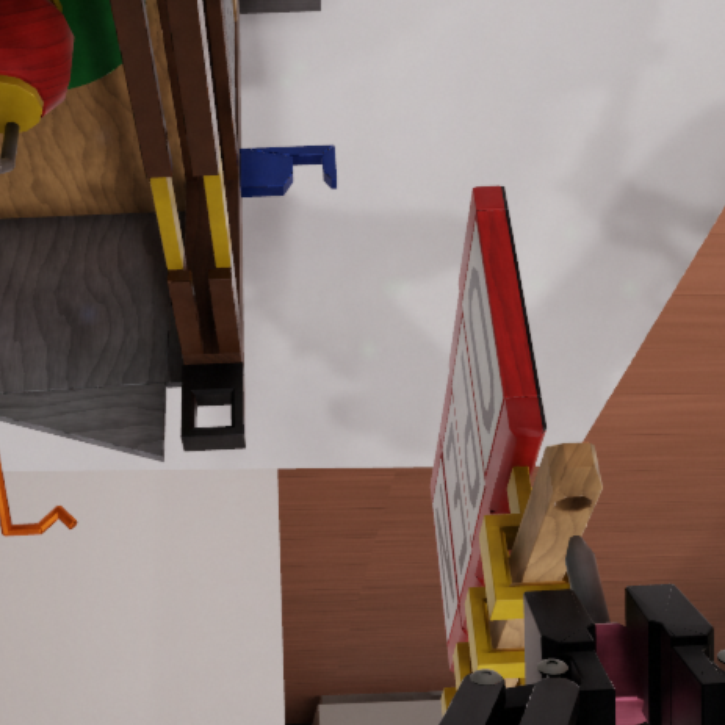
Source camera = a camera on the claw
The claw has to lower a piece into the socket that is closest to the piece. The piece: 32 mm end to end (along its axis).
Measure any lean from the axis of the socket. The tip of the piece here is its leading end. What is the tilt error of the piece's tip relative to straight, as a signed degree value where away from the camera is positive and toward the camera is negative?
+9°
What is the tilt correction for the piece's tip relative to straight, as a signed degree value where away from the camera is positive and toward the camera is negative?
-9°
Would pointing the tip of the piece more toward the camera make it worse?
No
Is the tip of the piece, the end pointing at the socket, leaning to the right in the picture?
No
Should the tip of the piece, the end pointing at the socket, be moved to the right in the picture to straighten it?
Yes
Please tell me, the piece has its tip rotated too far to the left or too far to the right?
Too far to the left.
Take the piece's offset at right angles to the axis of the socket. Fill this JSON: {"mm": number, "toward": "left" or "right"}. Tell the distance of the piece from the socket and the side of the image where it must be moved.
{"mm": 0.7, "toward": "right"}
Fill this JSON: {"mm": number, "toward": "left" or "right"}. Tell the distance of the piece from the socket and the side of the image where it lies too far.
{"mm": 0.7, "toward": "left"}
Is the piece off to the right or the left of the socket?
It's off to the left.
